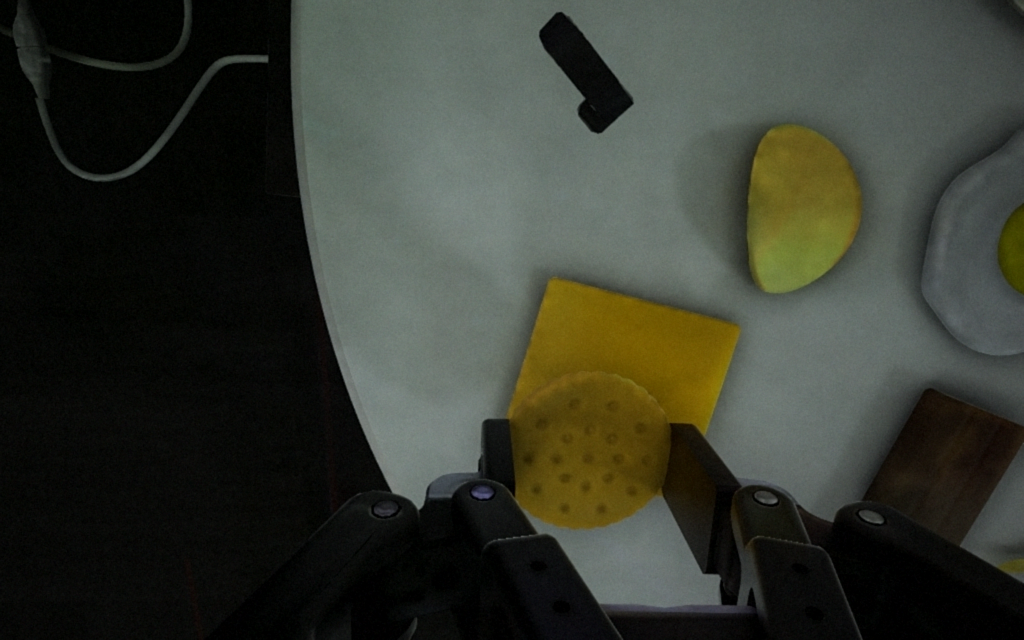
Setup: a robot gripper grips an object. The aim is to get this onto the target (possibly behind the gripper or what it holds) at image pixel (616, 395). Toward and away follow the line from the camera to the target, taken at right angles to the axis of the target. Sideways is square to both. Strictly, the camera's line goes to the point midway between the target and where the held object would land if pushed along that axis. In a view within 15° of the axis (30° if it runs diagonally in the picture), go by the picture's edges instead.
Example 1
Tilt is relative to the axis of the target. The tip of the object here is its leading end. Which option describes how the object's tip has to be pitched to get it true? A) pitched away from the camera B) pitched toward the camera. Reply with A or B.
A
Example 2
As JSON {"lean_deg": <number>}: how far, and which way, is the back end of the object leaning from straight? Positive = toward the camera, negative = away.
{"lean_deg": -7}
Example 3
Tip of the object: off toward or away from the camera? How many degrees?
Toward, 7°
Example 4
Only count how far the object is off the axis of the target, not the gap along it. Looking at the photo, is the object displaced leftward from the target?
Yes
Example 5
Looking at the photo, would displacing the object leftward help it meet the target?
No
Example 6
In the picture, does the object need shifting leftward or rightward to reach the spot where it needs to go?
It needs shifting rightward.
